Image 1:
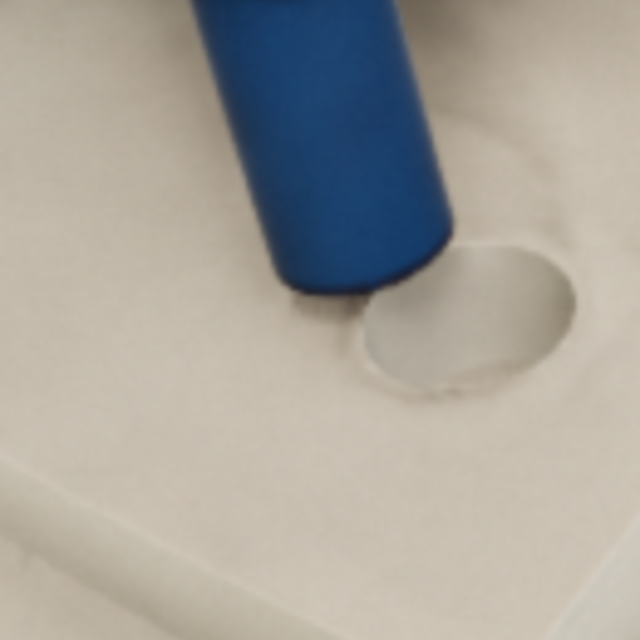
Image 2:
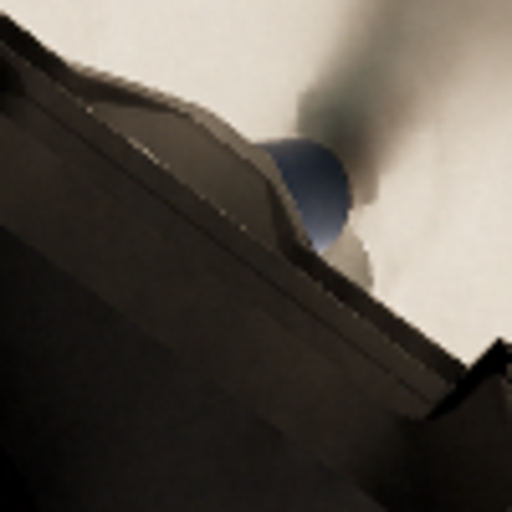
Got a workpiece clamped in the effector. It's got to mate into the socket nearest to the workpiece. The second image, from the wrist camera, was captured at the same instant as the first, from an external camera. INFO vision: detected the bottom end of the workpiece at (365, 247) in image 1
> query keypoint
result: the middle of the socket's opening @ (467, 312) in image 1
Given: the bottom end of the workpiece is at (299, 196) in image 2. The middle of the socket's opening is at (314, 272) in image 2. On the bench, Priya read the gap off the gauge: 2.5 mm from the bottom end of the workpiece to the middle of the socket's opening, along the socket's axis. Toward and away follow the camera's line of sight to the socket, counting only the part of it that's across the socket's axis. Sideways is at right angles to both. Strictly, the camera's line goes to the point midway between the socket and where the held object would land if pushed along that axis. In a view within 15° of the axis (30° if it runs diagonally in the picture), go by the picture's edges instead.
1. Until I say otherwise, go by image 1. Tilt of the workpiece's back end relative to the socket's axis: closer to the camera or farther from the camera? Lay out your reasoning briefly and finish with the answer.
Leading end at (365, 247)
20 mm back along its center line: (301, 30)
If it were straight, that would be at (312, 45)
The difference has a component of 20.3 px farther from the camera
At about 6.81 px/mm, that's 20.3 / 6.81 = 3.0 mm
Its back end leans asin(3.0 / 20) = 9° that way, so its leading end points closer to the camera
Answer: farther
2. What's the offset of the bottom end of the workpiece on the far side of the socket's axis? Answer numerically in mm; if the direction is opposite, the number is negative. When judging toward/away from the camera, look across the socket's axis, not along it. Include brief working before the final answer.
Image 1: leading end at (365, 247), socket at (467, 312)
Image 2: leading end at (299, 196), socket at (314, 272)
Let g be the gap along the axis, d the offset away from image 1's camera, and s the offset to the right in image 1
s ≈ -6.8 mm
In image 1 it looks 7.1 mm out along the axis: 0.76 g + 0.65 d + 0.02 s = 7.1
In image 2 it looks -2.8 mm out along the axis: 0.49 g - 0.79 d - 0.36 s = -2.8
Solving: g = 2.5 mm, d = 8.2 mm
Answer: 8.2
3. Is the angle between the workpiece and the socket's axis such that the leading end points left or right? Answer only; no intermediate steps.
right
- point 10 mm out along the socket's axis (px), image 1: (444, 216)
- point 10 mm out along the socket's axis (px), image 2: (281, 291)
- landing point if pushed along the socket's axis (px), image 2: (307, 193)
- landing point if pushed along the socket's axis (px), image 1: (371, 270)
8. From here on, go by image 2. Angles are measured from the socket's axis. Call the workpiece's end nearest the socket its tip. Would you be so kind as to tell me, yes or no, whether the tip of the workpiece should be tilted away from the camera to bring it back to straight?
No
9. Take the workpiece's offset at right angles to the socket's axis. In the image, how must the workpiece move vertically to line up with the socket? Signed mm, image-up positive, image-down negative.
-9.8 mm
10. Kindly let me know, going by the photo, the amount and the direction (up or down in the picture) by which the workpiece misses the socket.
Up, 9.8 mm
